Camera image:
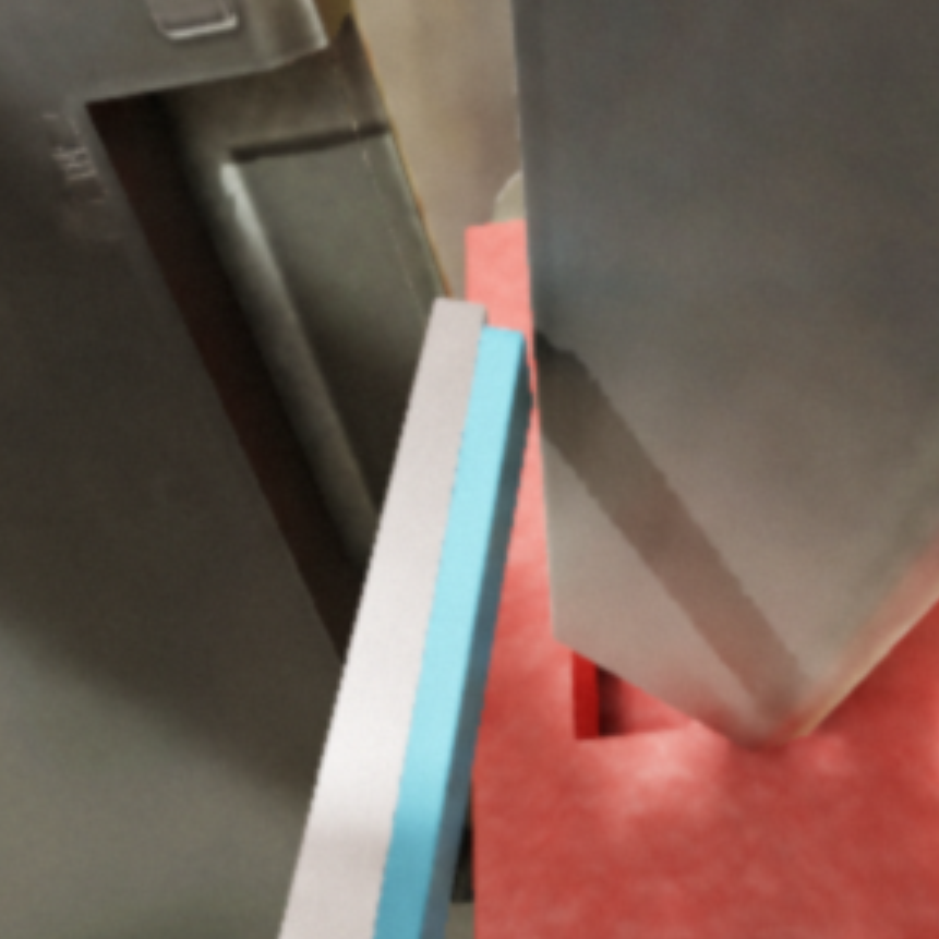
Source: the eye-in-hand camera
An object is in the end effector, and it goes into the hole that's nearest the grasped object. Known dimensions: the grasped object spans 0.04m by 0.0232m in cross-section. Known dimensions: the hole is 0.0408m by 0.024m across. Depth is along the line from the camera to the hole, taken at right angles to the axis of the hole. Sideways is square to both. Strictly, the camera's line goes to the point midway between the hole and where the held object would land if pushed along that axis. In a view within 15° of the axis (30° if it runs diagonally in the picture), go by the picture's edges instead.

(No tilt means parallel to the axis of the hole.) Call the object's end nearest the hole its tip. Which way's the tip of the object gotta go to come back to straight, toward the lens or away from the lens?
Toward
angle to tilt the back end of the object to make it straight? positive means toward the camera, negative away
-11°
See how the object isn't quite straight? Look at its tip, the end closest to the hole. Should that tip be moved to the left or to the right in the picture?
Right
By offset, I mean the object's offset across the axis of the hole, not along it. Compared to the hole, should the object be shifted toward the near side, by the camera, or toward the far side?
Toward the far side, 2.3 mm.
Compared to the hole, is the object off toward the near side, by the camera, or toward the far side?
Toward the near side, 2.3 mm.
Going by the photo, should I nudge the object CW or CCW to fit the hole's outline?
Nudge it 34° CCW.
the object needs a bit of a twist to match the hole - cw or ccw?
ccw
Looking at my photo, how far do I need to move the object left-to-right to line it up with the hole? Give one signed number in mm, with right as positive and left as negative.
-1.7 mm
